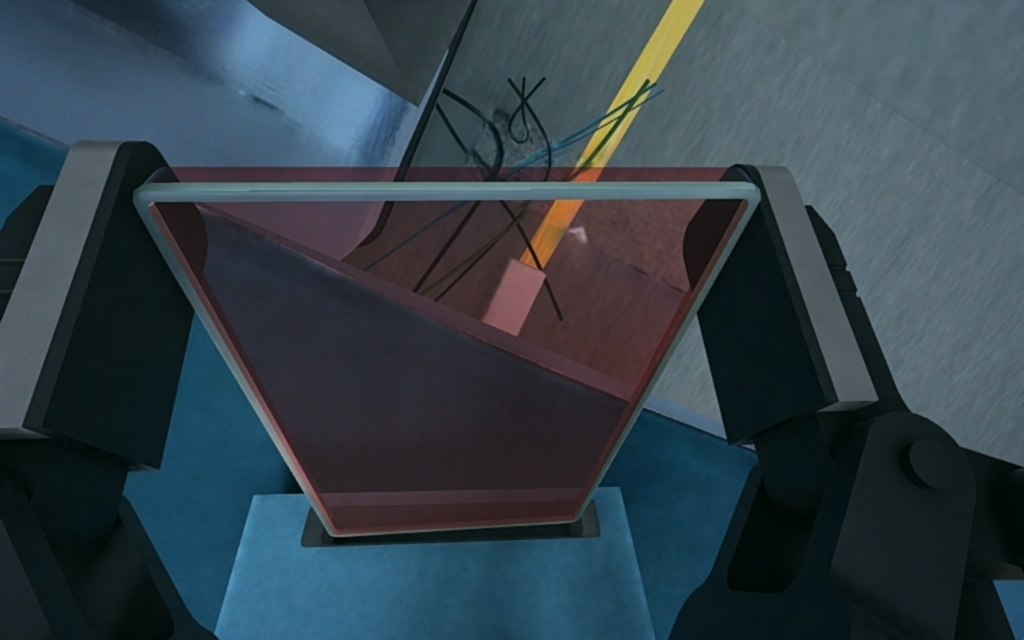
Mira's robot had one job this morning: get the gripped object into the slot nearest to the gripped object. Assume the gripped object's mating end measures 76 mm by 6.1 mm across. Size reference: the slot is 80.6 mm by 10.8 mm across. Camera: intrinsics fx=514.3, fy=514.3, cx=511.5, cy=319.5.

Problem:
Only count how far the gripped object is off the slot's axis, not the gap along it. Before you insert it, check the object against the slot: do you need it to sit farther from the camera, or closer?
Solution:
Farther

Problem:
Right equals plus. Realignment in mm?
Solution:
-0.7 mm

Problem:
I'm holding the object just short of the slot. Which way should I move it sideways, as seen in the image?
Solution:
Left.

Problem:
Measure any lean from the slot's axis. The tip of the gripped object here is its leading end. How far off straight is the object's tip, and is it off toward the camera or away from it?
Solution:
3°, away from the camera

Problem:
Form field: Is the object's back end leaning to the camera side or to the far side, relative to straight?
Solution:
The back end leans 3° to the camera side.

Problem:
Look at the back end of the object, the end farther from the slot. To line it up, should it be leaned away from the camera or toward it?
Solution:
Away
